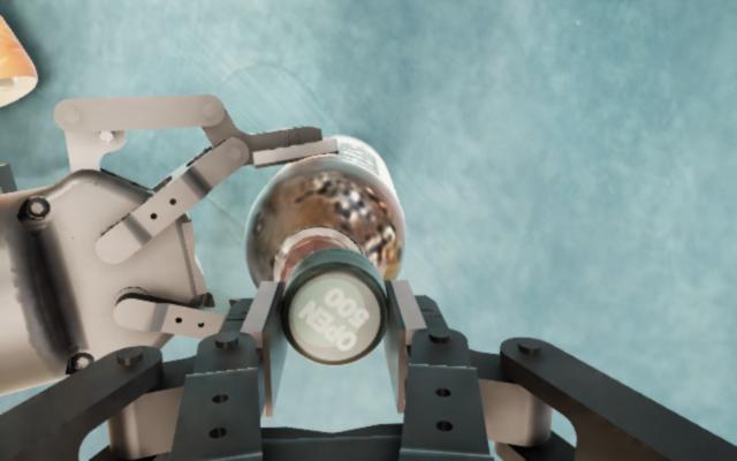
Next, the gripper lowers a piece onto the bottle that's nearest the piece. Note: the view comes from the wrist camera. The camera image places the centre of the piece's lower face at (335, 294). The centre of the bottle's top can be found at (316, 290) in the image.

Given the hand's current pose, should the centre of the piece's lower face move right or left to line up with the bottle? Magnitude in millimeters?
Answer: left, 6.0 mm

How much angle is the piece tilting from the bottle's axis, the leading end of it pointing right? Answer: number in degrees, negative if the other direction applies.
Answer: -1
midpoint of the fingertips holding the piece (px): (335, 320)
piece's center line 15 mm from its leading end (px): (335, 312)
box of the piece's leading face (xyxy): [286, 246, 384, 340]
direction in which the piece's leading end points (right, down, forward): [-0.05, -0.21, 0.98]
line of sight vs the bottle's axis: 21°
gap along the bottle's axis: 3.3 mm
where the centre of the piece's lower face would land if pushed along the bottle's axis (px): (336, 290)
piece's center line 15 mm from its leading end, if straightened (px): (333, 314)
